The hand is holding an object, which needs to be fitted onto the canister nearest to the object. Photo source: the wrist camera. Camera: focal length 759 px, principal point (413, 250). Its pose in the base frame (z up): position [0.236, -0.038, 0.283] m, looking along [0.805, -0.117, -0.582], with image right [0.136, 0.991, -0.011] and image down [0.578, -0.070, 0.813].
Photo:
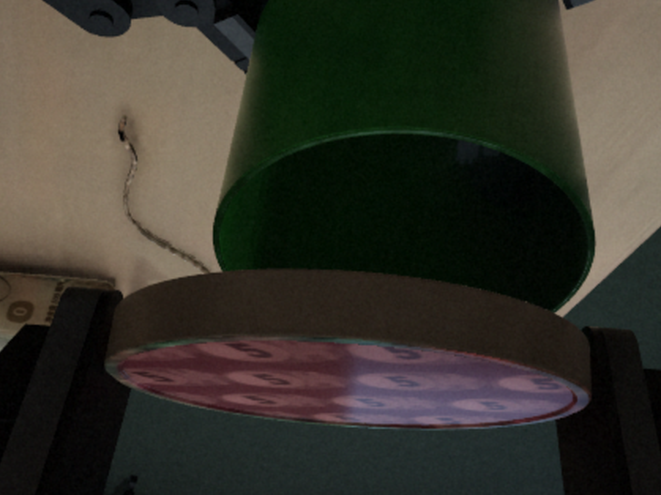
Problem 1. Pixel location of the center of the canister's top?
(404, 265)
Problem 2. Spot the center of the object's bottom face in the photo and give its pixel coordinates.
(355, 344)
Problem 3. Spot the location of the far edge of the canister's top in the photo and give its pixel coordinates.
(396, 354)
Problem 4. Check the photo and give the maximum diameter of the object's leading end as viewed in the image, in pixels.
474
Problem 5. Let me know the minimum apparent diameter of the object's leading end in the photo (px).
116
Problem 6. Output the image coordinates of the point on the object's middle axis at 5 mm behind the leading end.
(353, 376)
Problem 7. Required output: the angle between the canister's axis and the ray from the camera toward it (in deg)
56
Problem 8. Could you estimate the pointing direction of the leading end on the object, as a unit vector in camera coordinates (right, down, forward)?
[0.05, -0.93, 0.36]
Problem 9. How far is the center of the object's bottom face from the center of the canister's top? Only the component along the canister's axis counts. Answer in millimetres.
19 mm
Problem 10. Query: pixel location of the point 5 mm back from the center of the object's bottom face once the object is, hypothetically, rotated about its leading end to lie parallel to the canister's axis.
(353, 373)
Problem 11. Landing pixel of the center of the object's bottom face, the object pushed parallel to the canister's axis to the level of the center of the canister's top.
(362, 245)
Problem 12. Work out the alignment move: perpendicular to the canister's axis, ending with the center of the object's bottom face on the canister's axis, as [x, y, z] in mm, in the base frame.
[6.9, 6.2, 0.0]
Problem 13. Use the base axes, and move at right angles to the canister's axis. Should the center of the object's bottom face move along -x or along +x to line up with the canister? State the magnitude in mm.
7 mm +x
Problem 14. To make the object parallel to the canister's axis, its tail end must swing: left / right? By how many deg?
2° right
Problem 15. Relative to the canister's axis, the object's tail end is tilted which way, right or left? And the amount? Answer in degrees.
2° left
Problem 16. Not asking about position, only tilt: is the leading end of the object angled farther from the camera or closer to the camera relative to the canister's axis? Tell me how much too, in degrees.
15° closer
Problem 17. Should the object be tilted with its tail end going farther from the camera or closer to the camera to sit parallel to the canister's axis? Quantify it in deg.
15° closer
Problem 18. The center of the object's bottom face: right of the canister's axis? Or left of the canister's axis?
left
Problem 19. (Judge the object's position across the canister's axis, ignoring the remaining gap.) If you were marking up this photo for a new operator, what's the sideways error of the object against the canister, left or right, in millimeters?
Left, 7 mm
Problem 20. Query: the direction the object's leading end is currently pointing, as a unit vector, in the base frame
[-0.25, 0.08, -0.97]
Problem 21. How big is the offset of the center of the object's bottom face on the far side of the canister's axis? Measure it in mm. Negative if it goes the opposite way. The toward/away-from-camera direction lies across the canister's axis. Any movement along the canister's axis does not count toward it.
-6
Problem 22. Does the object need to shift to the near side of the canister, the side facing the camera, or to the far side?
far
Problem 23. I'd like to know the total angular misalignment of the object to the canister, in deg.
15
